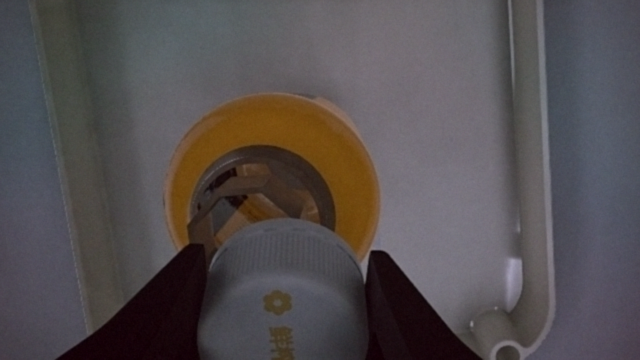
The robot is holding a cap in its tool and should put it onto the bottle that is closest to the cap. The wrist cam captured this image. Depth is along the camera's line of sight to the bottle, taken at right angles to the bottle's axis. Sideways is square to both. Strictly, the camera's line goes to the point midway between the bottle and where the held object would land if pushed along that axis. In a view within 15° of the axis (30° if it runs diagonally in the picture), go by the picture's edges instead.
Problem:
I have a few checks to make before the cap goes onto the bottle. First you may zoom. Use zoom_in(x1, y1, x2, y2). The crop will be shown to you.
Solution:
zoom_in(60, 40, 380, 360)
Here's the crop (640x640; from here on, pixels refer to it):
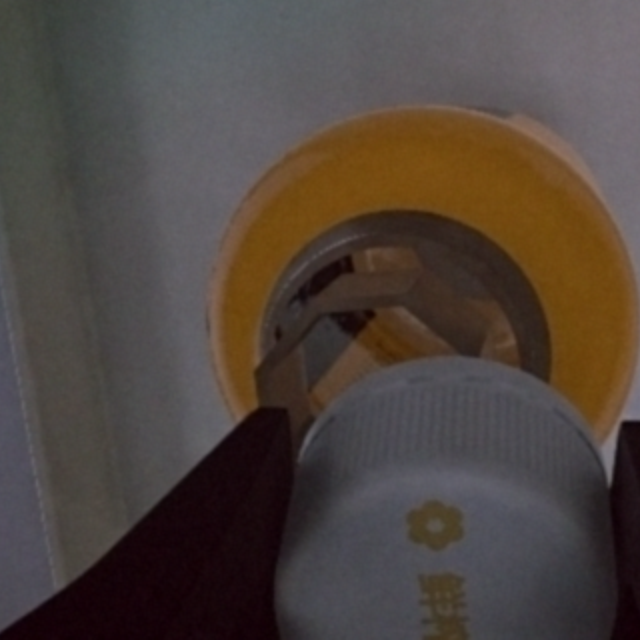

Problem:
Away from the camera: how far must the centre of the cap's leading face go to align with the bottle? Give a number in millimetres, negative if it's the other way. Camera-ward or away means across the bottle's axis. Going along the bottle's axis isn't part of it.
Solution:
-2.1

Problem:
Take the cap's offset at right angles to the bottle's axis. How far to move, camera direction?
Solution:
2.1 mm toward the camera.

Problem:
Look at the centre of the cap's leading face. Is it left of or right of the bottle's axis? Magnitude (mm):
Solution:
Right, 11.1 mm

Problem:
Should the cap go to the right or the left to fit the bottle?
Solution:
It should go to the left.

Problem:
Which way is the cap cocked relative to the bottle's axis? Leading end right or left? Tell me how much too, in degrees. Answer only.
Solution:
Left, 10°

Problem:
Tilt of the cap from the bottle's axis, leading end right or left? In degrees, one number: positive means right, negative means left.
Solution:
-10

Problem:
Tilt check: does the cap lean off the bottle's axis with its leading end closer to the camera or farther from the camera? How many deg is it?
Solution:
Closer, 12°

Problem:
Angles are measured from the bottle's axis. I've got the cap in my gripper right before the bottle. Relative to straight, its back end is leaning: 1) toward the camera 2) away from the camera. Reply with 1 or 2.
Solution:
2
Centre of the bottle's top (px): [371, 408]
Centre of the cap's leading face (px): [452, 491]
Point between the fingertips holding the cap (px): [453, 464]
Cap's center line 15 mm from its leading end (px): [447, 587]
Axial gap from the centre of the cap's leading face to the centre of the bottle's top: 6.6 mm
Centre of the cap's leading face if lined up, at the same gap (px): [359, 427]
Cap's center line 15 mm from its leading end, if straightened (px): [433, 549]
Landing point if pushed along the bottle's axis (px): [459, 469]
